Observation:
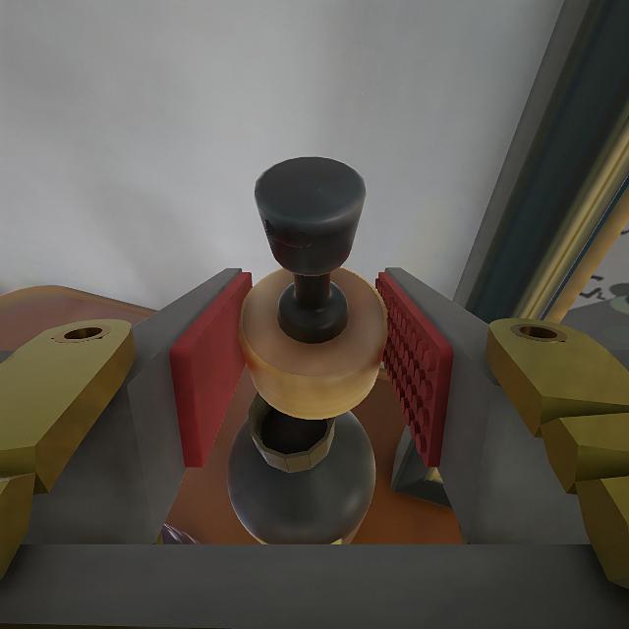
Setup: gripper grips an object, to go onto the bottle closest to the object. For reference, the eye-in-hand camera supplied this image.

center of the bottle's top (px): (291, 413)
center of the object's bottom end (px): (314, 359)
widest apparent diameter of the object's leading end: 128 px
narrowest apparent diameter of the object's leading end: 111 px
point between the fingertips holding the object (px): (313, 308)
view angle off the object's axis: 30.4°
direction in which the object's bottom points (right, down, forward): [0.01, 0.61, 0.79]
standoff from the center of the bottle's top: 35.1 mm
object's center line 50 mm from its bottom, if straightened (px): (307, 222)
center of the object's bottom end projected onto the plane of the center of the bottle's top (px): (316, 407)
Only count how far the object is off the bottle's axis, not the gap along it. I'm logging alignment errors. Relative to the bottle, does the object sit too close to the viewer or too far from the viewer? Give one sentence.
It sits too far from the viewer.
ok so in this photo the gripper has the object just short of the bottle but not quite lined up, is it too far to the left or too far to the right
too far to the right
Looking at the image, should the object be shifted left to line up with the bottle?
Yes
